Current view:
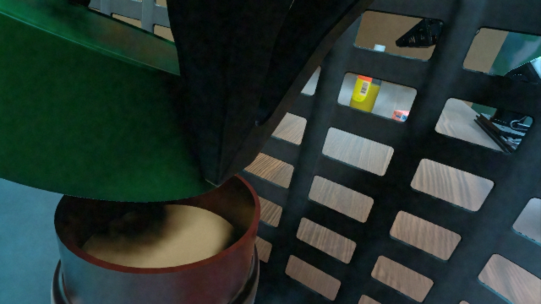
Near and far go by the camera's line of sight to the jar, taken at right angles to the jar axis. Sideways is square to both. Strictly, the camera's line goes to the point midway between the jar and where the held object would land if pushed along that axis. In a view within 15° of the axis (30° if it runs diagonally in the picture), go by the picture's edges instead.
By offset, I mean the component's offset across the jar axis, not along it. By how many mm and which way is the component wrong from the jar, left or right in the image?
15 mm left
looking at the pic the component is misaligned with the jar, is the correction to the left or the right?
to the right
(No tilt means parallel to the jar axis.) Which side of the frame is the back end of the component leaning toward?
Right
